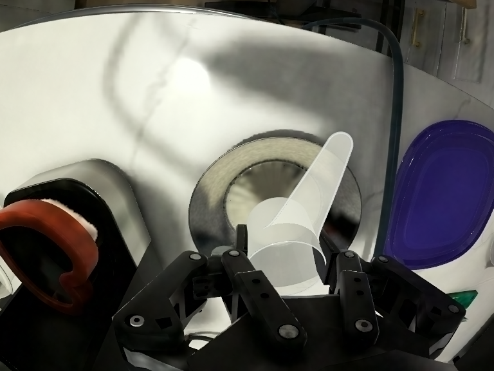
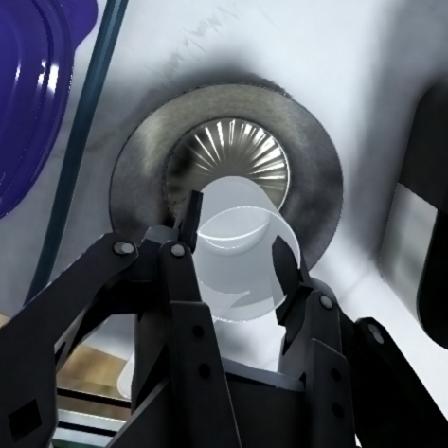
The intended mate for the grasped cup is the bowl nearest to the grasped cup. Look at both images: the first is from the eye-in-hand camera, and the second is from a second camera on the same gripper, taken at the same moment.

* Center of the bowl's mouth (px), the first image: [278, 225]
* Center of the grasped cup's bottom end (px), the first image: [277, 221]
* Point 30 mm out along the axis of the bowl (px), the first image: [283, 250]
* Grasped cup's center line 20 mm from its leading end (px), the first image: [280, 240]
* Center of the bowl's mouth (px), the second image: [231, 199]
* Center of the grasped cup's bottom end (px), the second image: [230, 214]
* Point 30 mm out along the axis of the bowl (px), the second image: [236, 228]
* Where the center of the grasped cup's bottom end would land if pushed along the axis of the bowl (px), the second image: [230, 210]
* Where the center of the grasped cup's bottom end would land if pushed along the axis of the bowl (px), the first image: [276, 218]
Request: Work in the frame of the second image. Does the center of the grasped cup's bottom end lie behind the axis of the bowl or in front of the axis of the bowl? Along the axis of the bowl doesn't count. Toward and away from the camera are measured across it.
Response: Behind
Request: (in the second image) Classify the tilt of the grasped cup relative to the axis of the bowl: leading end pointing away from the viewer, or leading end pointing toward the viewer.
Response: Away
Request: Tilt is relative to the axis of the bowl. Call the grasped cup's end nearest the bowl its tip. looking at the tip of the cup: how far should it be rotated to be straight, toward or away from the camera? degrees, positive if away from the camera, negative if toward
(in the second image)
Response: -4°
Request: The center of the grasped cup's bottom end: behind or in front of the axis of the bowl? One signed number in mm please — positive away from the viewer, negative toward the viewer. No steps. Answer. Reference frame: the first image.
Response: -6.2
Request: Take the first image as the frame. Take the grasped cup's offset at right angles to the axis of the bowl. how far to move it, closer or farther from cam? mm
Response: farther, 6.2 mm
